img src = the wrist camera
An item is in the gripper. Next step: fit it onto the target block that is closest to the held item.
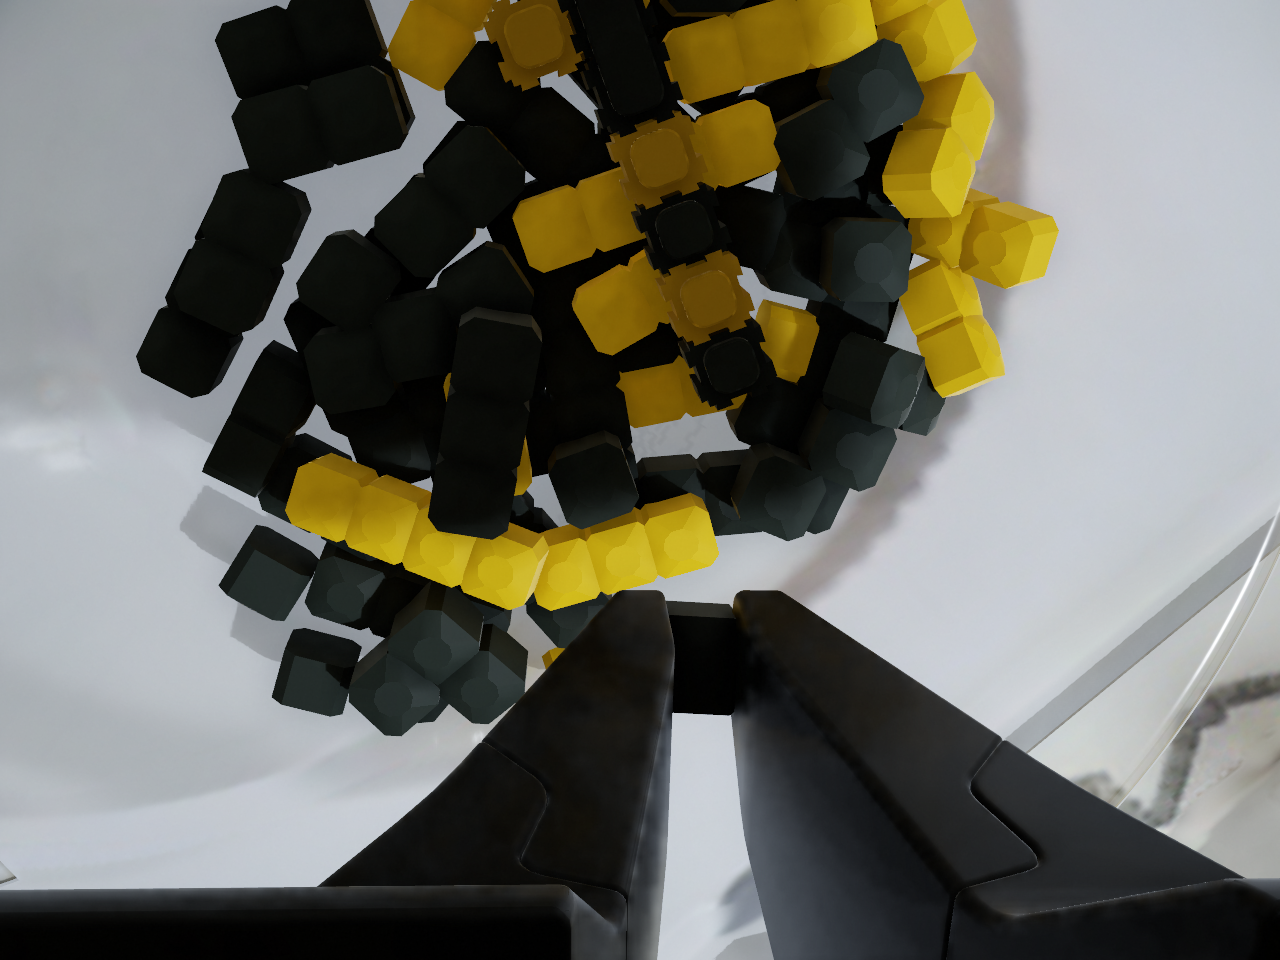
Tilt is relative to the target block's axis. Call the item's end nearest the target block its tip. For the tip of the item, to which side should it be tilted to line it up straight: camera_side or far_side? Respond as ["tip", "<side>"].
["tip", "camera_side"]

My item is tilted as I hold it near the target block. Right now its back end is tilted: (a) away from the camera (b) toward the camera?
b

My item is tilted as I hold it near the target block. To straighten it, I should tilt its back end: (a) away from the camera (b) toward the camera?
a

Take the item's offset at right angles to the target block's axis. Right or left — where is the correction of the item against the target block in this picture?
Left

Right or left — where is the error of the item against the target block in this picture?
Right

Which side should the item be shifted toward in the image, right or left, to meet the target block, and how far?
Left, 4.4 mm
